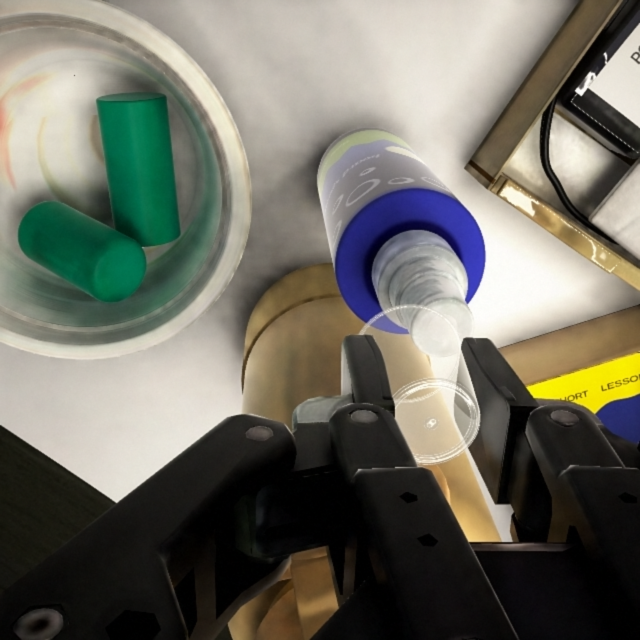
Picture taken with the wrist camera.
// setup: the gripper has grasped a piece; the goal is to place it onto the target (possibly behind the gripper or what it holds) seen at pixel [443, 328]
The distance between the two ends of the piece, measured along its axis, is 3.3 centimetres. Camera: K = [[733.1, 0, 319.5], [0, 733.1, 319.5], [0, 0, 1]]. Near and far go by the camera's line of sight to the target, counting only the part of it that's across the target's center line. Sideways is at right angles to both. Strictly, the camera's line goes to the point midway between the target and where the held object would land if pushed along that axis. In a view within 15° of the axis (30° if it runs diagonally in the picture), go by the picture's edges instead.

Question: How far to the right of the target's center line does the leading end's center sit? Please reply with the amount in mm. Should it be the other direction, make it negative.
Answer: -11.1
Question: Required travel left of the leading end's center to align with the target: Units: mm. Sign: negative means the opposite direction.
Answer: -11.1
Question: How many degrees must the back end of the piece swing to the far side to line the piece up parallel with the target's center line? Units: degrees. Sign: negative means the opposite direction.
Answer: 0
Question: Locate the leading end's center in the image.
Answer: (406, 354)
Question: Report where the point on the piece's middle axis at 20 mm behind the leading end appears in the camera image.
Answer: (420, 393)
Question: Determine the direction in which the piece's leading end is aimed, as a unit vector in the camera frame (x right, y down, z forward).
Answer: [-0.05, -0.40, 0.92]
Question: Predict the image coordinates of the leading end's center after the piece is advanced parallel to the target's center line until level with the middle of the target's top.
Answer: (399, 334)
